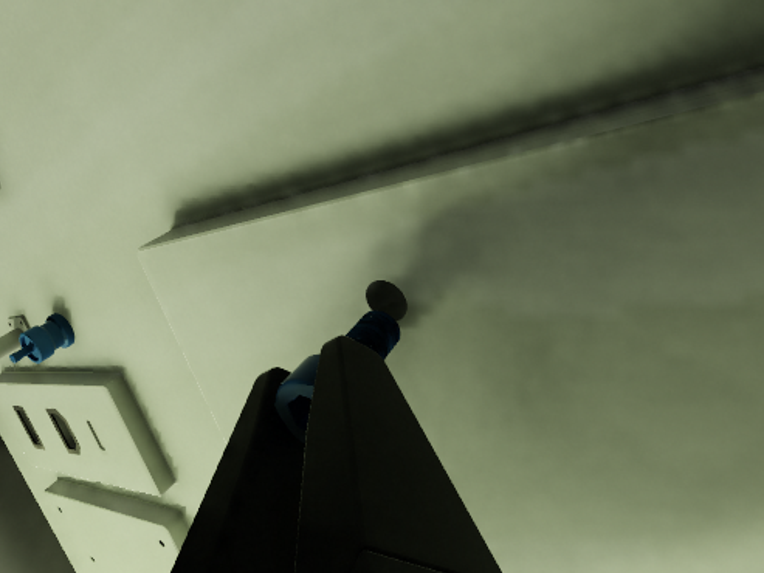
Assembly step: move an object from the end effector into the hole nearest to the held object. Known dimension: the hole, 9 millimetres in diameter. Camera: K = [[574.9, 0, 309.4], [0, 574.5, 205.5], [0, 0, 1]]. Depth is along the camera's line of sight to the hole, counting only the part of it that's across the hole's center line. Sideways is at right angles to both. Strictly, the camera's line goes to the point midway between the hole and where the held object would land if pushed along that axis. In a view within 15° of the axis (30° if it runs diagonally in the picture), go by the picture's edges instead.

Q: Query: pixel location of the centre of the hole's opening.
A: (385, 301)
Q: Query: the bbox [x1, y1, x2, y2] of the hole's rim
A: [366, 281, 406, 320]
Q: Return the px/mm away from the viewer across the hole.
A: 3.7
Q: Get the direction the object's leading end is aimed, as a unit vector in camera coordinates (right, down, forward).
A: [0.51, -0.32, 0.80]
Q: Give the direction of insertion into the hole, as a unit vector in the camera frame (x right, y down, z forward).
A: [0.56, -0.37, 0.75]
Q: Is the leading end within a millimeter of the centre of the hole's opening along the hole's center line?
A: no
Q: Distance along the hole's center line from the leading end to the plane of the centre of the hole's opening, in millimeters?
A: 3.5 mm
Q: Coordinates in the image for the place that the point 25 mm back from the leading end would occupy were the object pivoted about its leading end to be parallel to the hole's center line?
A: (310, 407)
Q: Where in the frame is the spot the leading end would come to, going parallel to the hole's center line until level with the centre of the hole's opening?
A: (389, 318)
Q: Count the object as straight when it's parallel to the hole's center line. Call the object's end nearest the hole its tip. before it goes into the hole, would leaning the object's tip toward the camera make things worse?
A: no
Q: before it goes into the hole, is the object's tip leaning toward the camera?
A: no
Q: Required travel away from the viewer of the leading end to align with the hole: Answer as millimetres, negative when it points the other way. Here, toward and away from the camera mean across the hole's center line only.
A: -2.9
